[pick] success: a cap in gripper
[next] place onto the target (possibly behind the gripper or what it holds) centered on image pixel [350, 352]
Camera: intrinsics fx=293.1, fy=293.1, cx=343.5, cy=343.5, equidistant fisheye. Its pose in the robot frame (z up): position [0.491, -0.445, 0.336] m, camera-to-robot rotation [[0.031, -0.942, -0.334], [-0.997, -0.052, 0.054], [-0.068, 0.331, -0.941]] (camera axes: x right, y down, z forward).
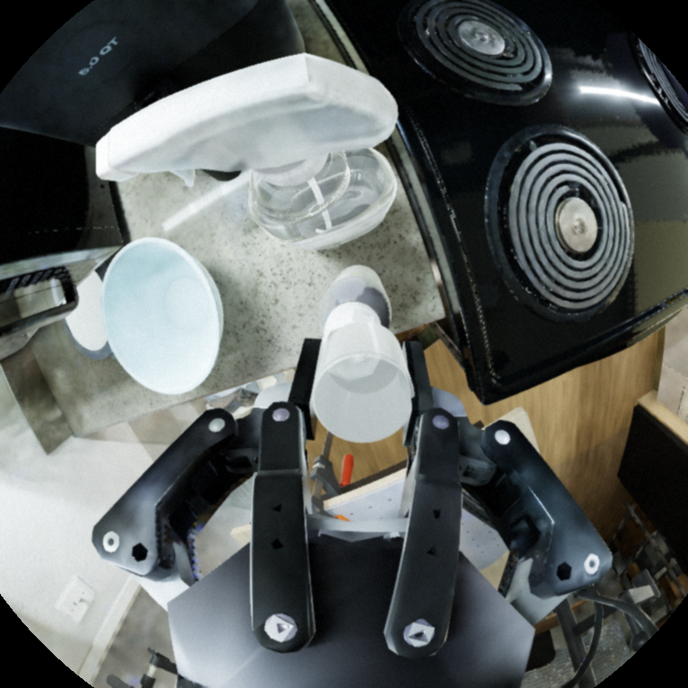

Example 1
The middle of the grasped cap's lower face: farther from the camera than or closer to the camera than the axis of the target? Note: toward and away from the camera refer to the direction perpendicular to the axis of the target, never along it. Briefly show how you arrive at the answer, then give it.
Leading end at (363, 360), target at (350, 352)
Gap along the axis ≈ 4.4 mm
Pushed straight on, it lands at (363, 356)
Its miss has a component of 3.0 px farther from the camera
Scale that way ≈ 2.01 px/mm
Offset = 3.0 / 2.01 = 1.5 mm
Final answer: Farther
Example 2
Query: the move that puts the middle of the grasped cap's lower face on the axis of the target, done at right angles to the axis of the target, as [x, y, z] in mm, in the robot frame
[1.6, 6.0, 0.0]
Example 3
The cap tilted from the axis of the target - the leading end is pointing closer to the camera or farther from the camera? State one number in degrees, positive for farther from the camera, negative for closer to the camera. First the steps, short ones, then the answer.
Leading end at (363, 360)
30 mm back along its center line: (362, 387)
If it were straight, that would be at (362, 392)
The difference has a component of 4.1 px closer to the camera
At about 2.46 px/mm, that's 4.1 / 2.46 = 1.7 mm
Its back end leans asin(1.7 / 30) = 3° that way, so its leading end points farther from the camera
Final answer: 3
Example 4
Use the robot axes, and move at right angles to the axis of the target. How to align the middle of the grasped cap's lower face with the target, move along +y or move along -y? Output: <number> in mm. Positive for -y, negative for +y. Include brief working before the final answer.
Move right ≈ -6.0 mm, along [-0.02, -1.00, 0.00]
Move farther from the camera ≈ -1.5 mm, along [-1.00, 0.02, 0.00]
y: -6.0 × -1.0 + -1.5 × 0.02 = 6.0 mm
Final answer: -6.0
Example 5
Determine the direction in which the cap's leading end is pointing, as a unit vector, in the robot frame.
[-0.06, 0.00, -1.00]
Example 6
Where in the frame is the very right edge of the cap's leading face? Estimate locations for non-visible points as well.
(402, 362)
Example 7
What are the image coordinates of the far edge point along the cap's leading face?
(360, 395)
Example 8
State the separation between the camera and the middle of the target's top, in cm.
13.6 cm
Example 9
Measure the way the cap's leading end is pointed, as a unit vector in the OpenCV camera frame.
[0.07, -0.28, 0.96]
